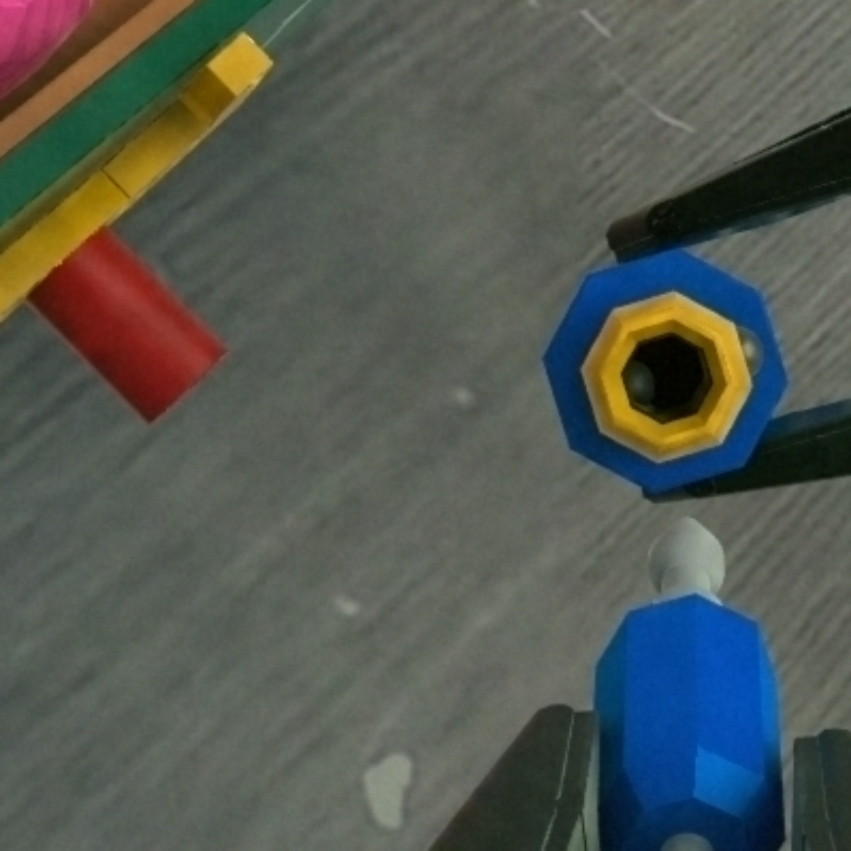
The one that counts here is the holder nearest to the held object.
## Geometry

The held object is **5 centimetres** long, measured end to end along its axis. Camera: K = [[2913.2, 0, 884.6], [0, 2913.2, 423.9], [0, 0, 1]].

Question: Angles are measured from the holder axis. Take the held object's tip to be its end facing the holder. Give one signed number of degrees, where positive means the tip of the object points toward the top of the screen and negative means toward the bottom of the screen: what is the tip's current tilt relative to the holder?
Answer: 20

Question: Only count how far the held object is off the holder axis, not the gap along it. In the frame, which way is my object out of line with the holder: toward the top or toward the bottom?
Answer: bottom

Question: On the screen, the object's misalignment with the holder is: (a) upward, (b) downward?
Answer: (b) downward

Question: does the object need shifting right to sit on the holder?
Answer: no

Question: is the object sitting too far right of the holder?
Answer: yes

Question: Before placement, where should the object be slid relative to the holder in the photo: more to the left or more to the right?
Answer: It should be slid more to the left.
